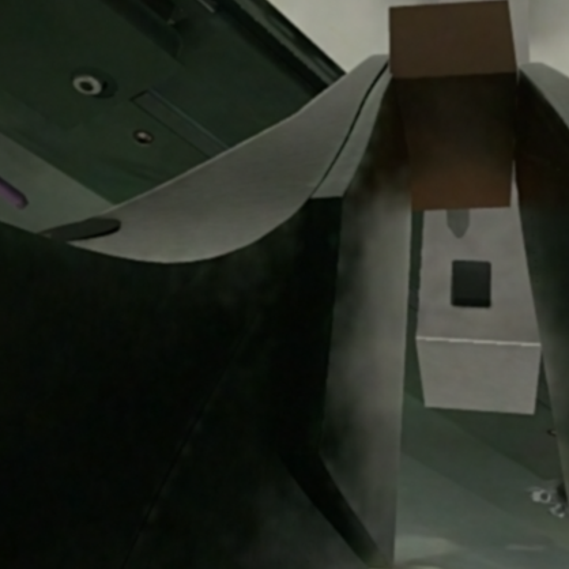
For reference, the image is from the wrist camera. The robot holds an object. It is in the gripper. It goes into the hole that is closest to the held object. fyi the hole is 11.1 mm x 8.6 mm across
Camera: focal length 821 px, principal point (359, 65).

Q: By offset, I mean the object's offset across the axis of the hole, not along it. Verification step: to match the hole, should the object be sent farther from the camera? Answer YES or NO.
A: YES

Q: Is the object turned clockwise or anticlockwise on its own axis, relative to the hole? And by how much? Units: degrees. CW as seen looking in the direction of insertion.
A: Anticlockwise, 5 degrees

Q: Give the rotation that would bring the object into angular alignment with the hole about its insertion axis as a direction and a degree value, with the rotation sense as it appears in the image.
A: clockwise 5 deg

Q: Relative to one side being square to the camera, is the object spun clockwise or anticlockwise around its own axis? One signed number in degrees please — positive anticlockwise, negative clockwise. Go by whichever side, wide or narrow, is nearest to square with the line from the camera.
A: 1

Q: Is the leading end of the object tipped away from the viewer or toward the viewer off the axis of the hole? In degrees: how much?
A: Away, 3 degrees

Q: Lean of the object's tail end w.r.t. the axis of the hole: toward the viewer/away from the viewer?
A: Toward

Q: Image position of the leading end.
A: (458, 229)

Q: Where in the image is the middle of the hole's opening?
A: (470, 283)

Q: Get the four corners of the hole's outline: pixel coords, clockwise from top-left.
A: (451, 259), (491, 261), (491, 308), (449, 306)

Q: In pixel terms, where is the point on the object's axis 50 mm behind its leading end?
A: (450, 53)

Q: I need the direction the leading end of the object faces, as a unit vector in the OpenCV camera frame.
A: [0.11, 0.64, 0.76]

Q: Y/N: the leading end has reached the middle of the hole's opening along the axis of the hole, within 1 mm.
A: No

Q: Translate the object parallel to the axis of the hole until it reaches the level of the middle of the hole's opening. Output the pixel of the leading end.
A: (462, 308)

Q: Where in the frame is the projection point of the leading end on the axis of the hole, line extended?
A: (468, 202)

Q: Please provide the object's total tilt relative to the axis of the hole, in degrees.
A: 3 degrees
